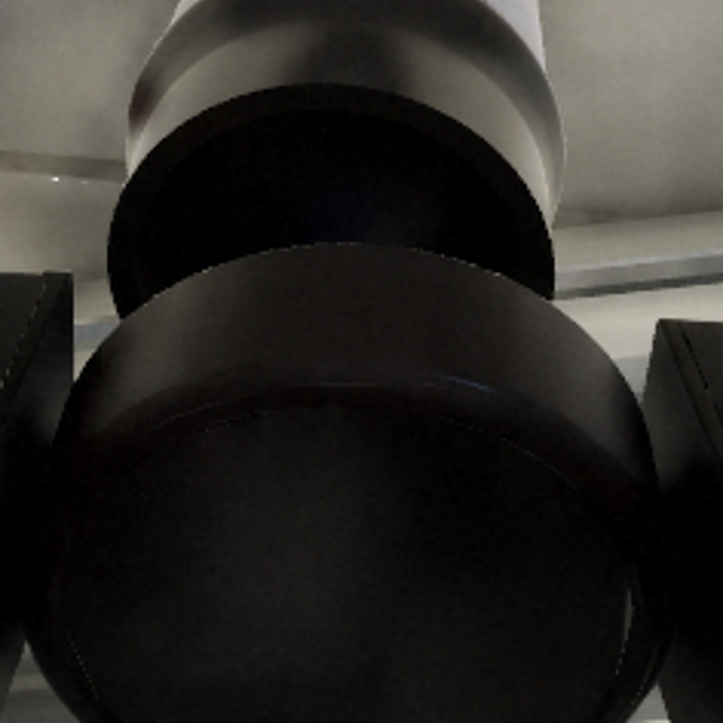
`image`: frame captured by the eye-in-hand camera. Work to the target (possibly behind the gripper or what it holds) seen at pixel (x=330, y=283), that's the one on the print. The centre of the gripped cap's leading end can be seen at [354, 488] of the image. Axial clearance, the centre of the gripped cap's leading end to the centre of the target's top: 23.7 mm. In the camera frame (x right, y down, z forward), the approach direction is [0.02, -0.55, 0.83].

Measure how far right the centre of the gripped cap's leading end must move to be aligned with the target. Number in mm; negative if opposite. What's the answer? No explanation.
-3

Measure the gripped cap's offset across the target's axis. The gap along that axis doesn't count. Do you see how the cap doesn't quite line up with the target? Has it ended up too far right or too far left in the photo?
It's ended up too far right.

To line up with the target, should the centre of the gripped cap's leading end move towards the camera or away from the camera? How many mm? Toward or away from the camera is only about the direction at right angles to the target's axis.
Towards, 2 mm

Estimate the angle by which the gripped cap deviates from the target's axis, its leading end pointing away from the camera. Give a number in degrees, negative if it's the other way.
1

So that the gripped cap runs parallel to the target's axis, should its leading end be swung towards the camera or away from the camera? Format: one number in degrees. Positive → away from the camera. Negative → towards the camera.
-1

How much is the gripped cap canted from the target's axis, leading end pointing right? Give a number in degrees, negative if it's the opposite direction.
-1

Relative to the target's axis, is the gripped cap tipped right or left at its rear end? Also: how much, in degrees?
Right, 1°

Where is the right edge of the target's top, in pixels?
[555, 303]

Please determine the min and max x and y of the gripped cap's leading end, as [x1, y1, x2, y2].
[57, 240, 652, 684]

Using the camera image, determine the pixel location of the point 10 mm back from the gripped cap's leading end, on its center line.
[349, 587]

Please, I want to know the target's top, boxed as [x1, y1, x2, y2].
[107, 84, 554, 450]

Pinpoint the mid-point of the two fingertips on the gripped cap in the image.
[357, 381]

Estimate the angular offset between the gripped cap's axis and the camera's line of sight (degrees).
43°

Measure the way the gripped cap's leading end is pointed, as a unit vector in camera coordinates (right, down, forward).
[0.01, -0.54, 0.84]

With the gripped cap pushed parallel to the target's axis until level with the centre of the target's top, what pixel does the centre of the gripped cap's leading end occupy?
[367, 302]
